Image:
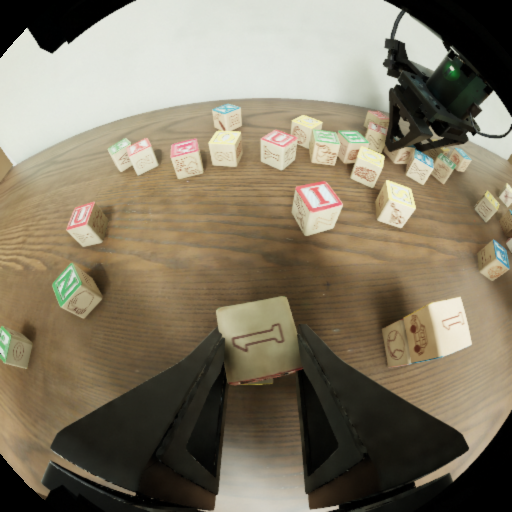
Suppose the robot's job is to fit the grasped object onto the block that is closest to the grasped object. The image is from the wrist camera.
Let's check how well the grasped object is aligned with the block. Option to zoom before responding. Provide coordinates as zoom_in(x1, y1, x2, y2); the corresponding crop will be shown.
zoom_in(170, 270, 330, 430)
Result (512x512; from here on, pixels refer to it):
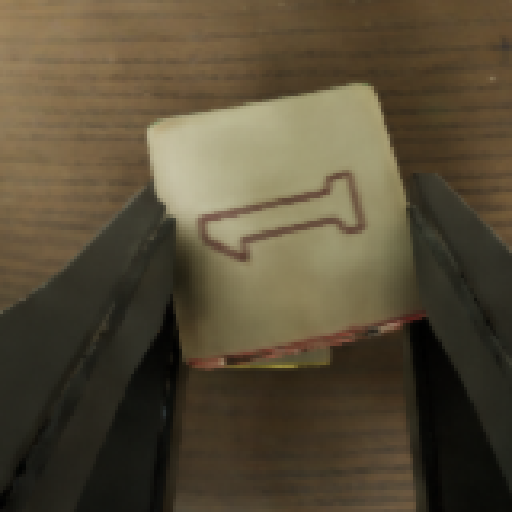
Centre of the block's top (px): (236, 279)
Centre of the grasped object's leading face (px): (280, 259)
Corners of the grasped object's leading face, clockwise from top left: (173, 186), (347, 153), (393, 330), (206, 370)
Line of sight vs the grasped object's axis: 10 degrees
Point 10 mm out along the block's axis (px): (232, 274)
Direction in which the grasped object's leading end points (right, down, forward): [-0.02, 0.57, 0.82]
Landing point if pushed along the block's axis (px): (281, 264)
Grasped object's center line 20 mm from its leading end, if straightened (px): (279, 245)
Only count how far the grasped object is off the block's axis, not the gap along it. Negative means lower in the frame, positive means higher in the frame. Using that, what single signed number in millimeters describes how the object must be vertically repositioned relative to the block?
-2.5 mm
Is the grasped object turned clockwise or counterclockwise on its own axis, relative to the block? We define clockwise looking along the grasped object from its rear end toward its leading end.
Counterclockwise
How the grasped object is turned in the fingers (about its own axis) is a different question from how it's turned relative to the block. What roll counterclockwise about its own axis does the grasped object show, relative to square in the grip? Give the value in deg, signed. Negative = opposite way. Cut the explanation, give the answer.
12
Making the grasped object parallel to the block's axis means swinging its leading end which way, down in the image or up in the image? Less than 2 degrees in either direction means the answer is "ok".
Up
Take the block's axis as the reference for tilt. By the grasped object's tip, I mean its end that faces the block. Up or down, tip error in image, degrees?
Down 4°
